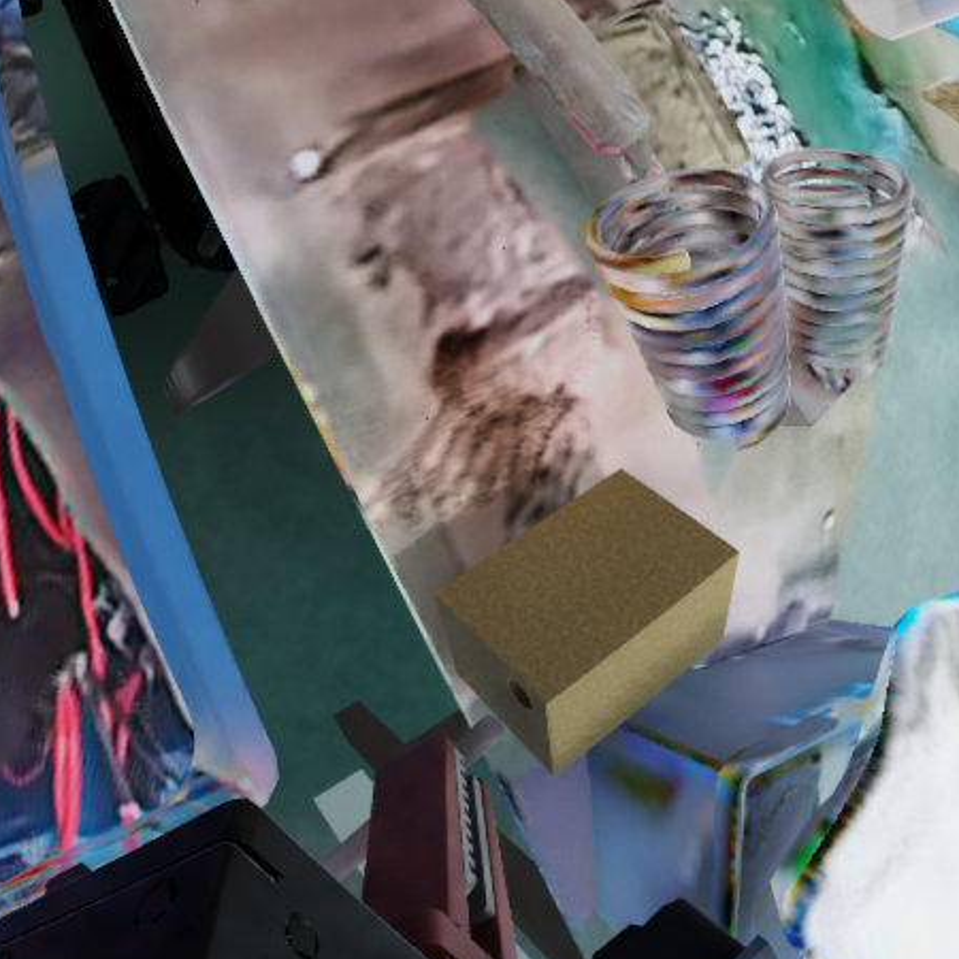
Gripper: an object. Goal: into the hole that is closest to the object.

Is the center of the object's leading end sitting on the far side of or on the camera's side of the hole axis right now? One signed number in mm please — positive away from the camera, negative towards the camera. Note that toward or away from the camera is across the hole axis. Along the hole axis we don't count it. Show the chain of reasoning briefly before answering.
Leading end at (499, 720), hole at (520, 695)
Gap along the axis ≈ 5.9 mm
Pushed straight in, it lands at (518, 706)
Its miss has a component of 8.3 px away from the camera
Scale that way ≈ 1.16 px/mm
Offset = 8.3 / 1.16 = 7.2 mm
Final answer: 7.2

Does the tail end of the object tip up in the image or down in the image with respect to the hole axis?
Down

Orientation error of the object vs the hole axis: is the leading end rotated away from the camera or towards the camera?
Towards

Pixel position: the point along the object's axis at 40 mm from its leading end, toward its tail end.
(371, 835)

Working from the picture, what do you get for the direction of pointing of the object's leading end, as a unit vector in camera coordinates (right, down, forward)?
[0.74, -0.66, 0.14]

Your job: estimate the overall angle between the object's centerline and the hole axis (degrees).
9 deg
